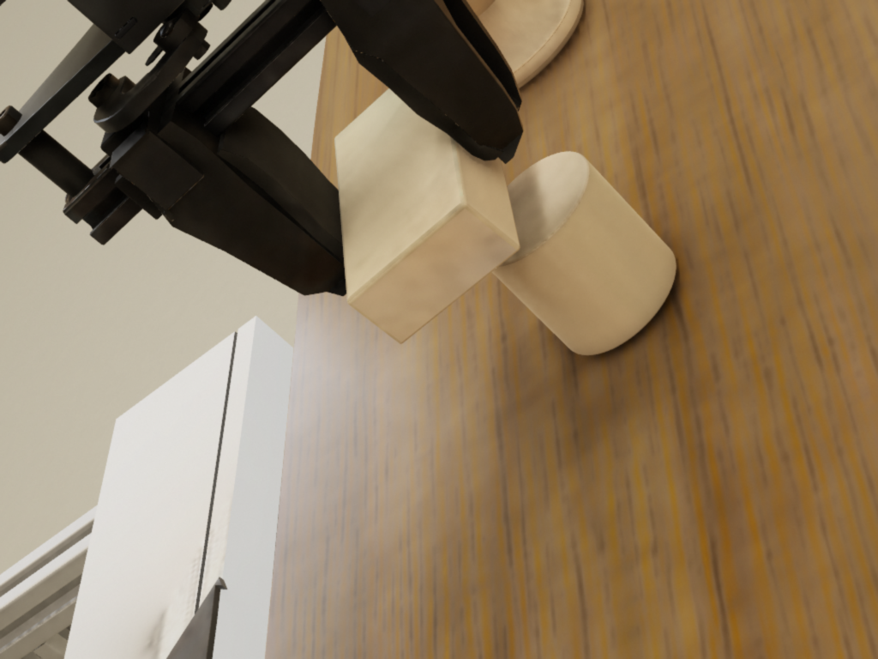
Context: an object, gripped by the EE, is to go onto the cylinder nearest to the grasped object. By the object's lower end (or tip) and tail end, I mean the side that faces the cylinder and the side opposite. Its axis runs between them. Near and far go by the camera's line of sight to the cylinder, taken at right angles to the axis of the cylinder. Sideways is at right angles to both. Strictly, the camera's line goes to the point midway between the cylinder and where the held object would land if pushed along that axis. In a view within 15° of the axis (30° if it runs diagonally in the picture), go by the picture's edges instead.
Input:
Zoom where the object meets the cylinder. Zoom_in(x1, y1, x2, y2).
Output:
zoom_in(310, 20, 700, 410)
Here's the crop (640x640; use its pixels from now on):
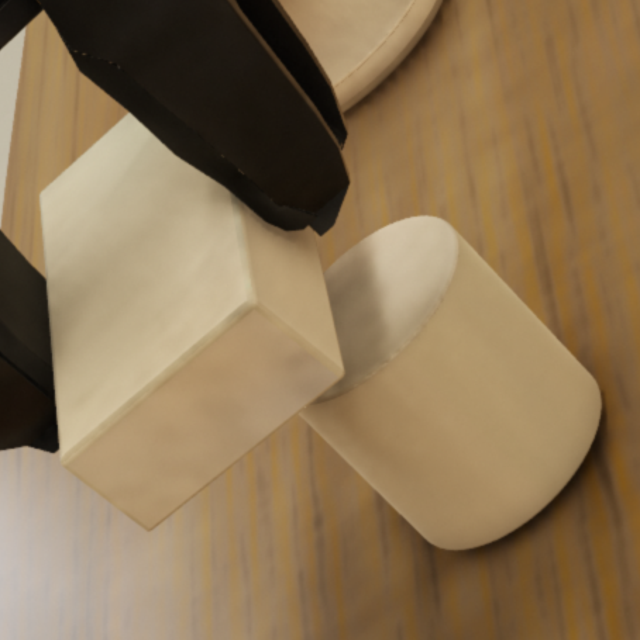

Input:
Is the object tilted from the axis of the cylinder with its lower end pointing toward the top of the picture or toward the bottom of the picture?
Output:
up

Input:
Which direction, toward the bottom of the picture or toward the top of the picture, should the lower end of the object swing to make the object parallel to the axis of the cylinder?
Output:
down

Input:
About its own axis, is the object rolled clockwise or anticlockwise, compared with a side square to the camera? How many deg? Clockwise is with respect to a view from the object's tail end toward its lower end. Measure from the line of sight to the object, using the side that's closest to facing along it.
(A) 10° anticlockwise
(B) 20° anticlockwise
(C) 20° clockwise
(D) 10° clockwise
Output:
C

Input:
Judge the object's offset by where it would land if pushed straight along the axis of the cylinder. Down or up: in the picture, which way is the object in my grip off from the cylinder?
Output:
down

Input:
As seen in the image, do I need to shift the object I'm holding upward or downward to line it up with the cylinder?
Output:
upward
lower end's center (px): (222, 312)
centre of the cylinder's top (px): (362, 307)
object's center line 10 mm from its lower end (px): (163, 262)
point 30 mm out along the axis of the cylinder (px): (200, 144)
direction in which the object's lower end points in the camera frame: [0.69, 0.55, 0.47]
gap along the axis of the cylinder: 14.2 mm
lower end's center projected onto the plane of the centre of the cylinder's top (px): (298, 386)
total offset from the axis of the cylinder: 12.6 mm
